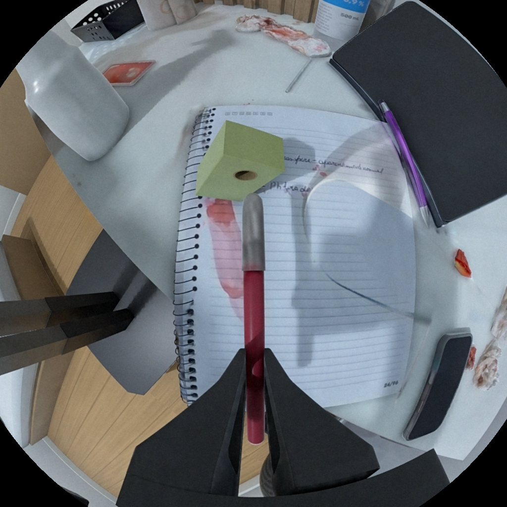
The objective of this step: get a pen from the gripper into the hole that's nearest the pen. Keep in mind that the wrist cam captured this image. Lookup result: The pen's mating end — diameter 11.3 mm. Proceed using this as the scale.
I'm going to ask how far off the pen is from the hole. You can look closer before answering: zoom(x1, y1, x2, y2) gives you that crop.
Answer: zoom(180, 140, 330, 290)
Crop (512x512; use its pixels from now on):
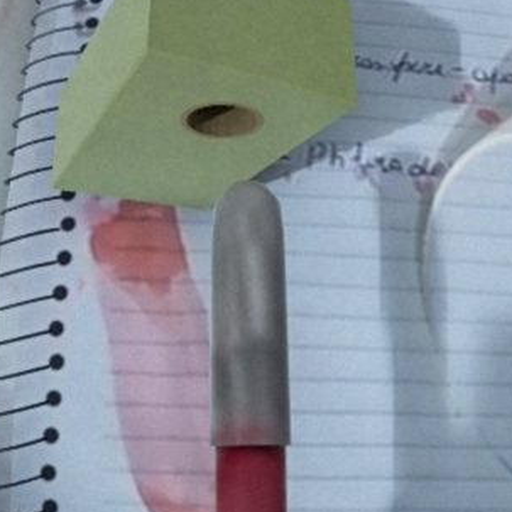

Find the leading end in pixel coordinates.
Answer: (247, 184)

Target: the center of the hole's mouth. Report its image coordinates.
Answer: (222, 121)

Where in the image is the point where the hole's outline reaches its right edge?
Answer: (258, 121)

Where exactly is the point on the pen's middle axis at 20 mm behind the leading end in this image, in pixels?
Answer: (248, 307)

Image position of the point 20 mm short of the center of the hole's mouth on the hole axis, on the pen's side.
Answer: (220, 231)

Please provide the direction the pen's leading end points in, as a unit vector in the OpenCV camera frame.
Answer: [-0.01, -0.99, 0.13]

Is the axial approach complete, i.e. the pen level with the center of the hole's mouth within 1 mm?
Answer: no

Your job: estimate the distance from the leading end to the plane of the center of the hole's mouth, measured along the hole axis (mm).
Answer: 14 mm

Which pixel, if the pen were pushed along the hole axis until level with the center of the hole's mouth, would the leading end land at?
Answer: (247, 106)

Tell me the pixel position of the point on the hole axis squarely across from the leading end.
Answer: (221, 196)

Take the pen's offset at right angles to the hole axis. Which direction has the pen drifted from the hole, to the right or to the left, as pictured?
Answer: It has drifted to the right.

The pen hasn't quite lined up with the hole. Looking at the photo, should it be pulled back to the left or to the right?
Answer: It should be pulled back to the left.

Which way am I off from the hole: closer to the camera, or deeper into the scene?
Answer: Closer to the camera.

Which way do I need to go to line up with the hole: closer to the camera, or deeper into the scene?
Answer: Deeper into the scene.

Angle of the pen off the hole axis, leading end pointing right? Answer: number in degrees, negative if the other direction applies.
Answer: -0.8

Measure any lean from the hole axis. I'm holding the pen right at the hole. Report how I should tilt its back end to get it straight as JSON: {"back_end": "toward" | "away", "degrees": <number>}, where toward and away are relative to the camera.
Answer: {"back_end": "away", "degrees": 2.1}

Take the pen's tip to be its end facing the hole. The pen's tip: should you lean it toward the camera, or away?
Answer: toward
